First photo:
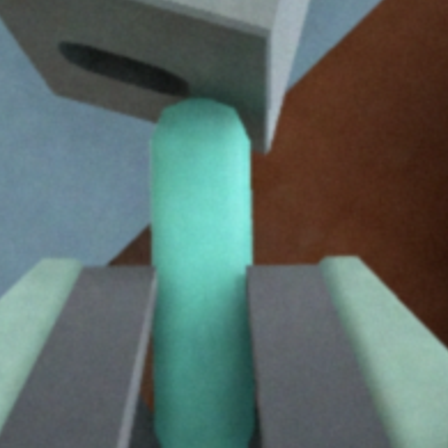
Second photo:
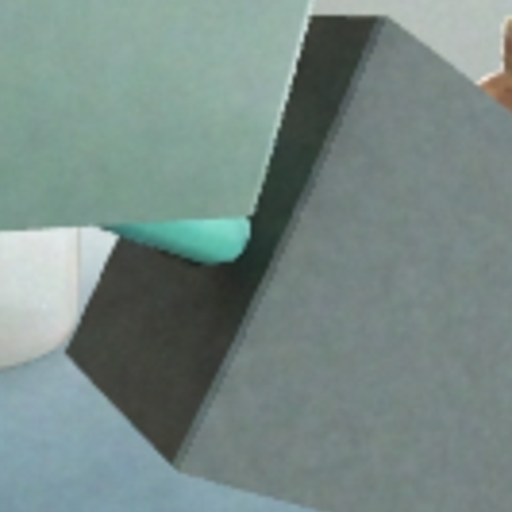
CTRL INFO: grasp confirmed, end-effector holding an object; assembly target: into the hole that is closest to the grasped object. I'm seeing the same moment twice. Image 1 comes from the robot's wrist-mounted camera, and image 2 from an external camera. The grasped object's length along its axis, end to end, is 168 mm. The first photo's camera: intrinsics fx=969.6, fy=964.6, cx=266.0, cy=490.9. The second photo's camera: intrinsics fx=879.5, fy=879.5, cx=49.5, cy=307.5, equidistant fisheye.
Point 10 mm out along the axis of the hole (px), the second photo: (99, 171)
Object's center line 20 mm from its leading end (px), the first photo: (202, 296)
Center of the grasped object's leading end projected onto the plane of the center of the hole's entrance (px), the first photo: (201, 92)
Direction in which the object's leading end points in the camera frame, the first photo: [0.00, -0.99, -0.14]
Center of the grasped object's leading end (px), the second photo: (223, 230)
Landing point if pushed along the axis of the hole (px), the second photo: (231, 234)
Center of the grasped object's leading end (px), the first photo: (199, 101)
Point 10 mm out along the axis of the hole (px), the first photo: (101, 165)
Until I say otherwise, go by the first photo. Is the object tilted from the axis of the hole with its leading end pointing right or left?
Left
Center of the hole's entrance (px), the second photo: (189, 213)
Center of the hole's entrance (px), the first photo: (125, 70)
